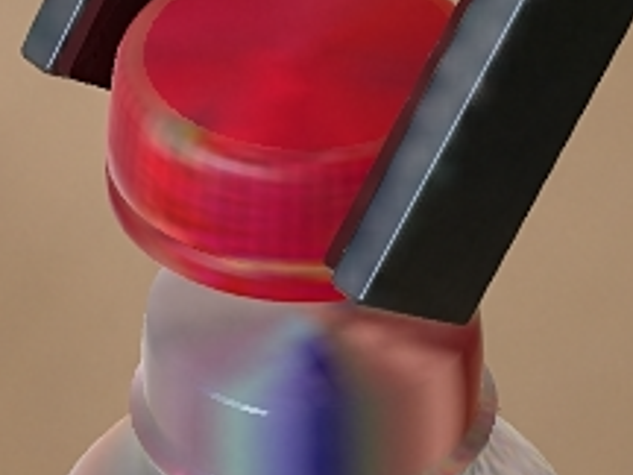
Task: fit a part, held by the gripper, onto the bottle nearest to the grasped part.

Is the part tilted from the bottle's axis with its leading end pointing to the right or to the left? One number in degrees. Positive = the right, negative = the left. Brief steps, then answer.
Leading end at (301, 186)
10 mm back along its center line: (302, 109)
If it were straight, that would be at (301, 108)
The difference has a component of 1.3 px to the right
At about 9.56 px/mm, that's 1.3 / 9.56 = 0.1 mm
Its top leans asin(0.1 / 10) = 1° that way, so its leading end points to the left
=> -1
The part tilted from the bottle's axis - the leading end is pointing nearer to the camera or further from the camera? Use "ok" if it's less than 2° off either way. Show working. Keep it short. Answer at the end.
Leading end at (301, 186)
10 mm back along its center line: (302, 109)
If it were straight, that would be at (301, 108)
The difference has a component of 1.1 px nearer to the camera
At about 5.5 px/mm, that's 1.1 / 5.5 = 0.2 mm
Its top leans asin(0.2 / 10) = 1° that way, so its leading end points further from the camera
=> ok
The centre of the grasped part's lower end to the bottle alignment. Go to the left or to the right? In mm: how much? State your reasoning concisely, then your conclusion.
Leading end at (301, 186), bottle at (312, 306)
Gap along the axis ≈ 16.5 mm
Pushed straight on, it lands at (301, 311)
Its miss has a component of 11.6 px to the left
Scale that way ≈ 9.36 px/mm
Offset = 11.6 / 9.36 = 1.2 mm
=> right, 1.2 mm
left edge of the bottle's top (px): (143, 306)
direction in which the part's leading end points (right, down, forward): [0.01, 0.80, 0.59]
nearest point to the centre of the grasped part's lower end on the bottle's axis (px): (312, 181)
